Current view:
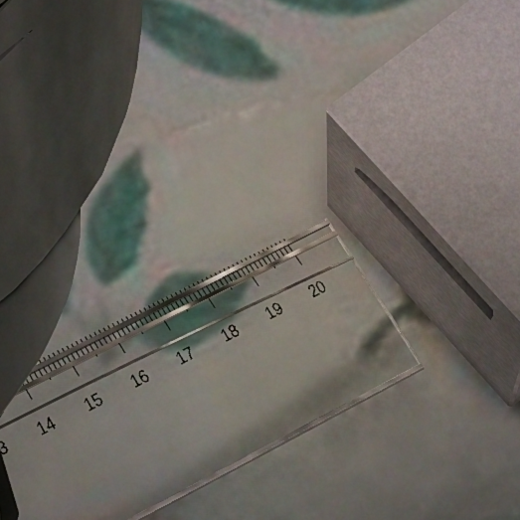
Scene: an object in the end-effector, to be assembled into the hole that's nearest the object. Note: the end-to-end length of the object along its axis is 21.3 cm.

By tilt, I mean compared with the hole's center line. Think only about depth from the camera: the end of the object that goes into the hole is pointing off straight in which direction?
Away from the camera
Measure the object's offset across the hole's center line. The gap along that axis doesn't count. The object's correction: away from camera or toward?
Toward the camera.
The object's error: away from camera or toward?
Away from the camera.
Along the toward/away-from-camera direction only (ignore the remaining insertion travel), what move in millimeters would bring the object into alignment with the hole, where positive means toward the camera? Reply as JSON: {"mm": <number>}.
{"mm": 6.9}
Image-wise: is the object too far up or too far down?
Too far down
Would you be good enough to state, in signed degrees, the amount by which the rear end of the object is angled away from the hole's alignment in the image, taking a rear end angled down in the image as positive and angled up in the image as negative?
-10°
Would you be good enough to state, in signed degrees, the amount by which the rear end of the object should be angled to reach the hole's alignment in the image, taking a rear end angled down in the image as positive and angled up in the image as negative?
+10°
